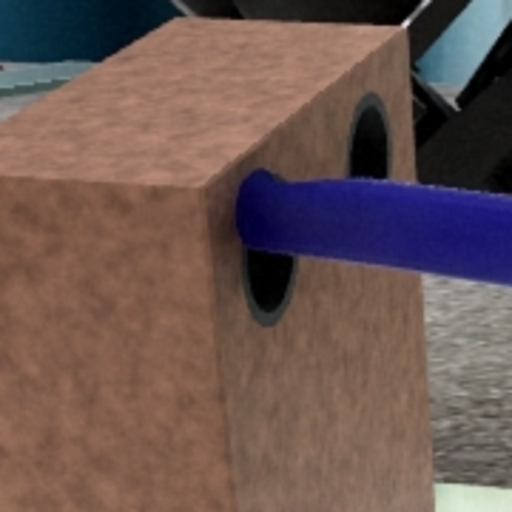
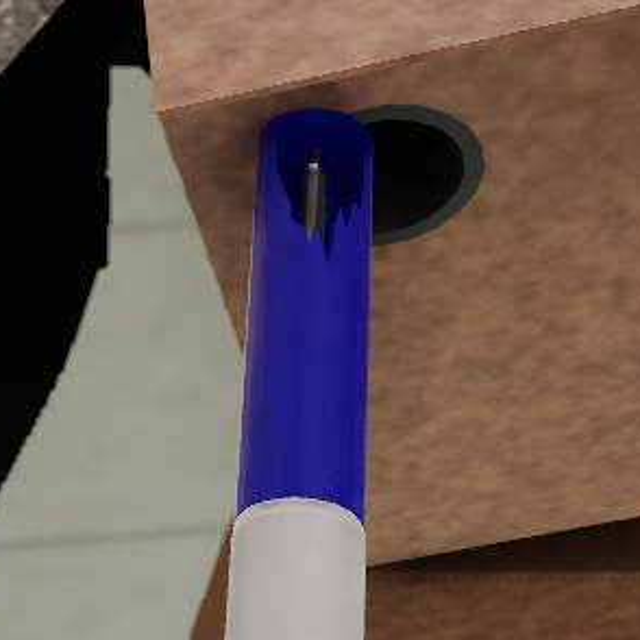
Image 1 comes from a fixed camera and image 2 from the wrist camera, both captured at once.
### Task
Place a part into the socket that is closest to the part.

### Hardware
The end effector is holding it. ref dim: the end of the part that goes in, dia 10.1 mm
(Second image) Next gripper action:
Swing the part's back end 9° right, pivoting on its leading end. Shift the part 5 mm right and 7 mm away from the camera. Then guide it straight in.
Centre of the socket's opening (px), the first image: (271, 251)
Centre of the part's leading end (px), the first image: (257, 207)
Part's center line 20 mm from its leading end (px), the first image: (404, 226)
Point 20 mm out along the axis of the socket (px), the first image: (424, 261)
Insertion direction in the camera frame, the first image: [-0.97, -0.09, 0.24]
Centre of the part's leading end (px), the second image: (315, 144)
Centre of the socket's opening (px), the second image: (381, 179)
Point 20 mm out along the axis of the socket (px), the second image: (414, 355)
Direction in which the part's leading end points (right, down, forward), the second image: [0.05, -0.88, 0.47]
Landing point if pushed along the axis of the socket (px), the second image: (314, 136)
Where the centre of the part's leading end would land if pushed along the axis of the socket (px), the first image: (250, 206)
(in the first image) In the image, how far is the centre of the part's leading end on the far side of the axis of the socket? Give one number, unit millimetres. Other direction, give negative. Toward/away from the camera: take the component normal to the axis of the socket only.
-7
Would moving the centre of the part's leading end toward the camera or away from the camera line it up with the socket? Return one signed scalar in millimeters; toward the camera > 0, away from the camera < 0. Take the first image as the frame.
-7
